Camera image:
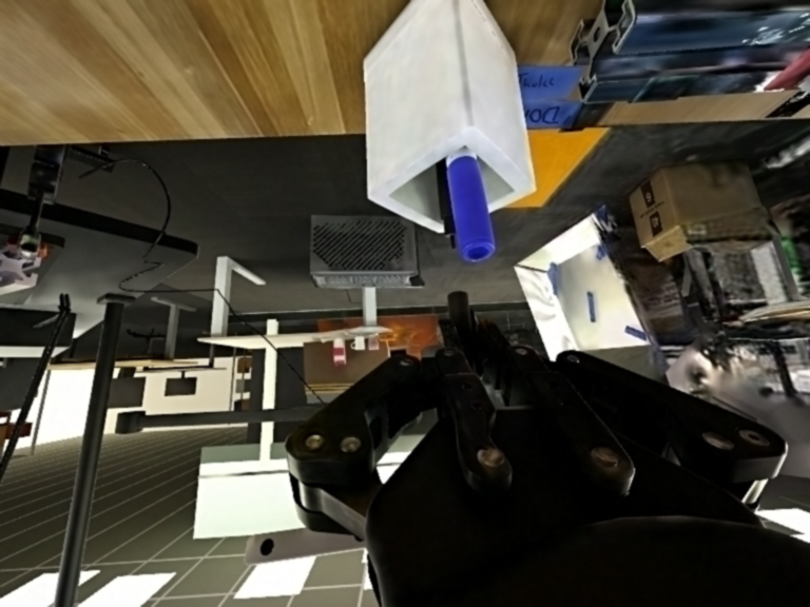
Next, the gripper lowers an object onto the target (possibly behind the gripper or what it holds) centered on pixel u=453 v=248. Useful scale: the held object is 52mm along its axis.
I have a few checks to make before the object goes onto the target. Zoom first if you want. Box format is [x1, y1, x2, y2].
[380, 210, 500, 330]
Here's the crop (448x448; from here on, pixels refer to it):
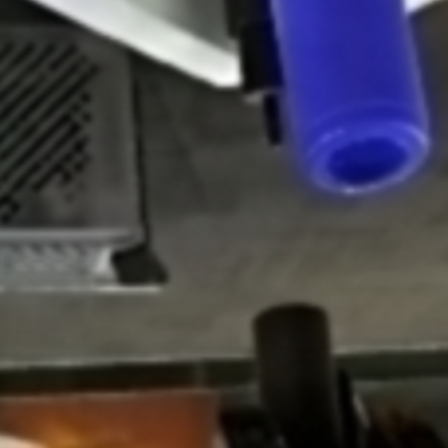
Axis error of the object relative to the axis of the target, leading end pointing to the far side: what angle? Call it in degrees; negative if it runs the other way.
10
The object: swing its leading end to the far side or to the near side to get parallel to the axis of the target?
Near side
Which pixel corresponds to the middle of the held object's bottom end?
(290, 318)
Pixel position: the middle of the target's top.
(275, 146)
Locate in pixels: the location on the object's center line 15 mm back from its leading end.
(298, 405)
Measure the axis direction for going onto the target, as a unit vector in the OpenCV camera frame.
[-0.05, -0.97, 0.22]
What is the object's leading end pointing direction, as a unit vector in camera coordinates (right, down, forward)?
[-0.02, -0.92, 0.39]
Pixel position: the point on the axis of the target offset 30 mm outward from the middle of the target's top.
(290, 318)
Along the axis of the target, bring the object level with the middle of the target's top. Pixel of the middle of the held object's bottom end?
(274, 146)
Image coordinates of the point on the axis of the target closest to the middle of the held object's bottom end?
(290, 318)
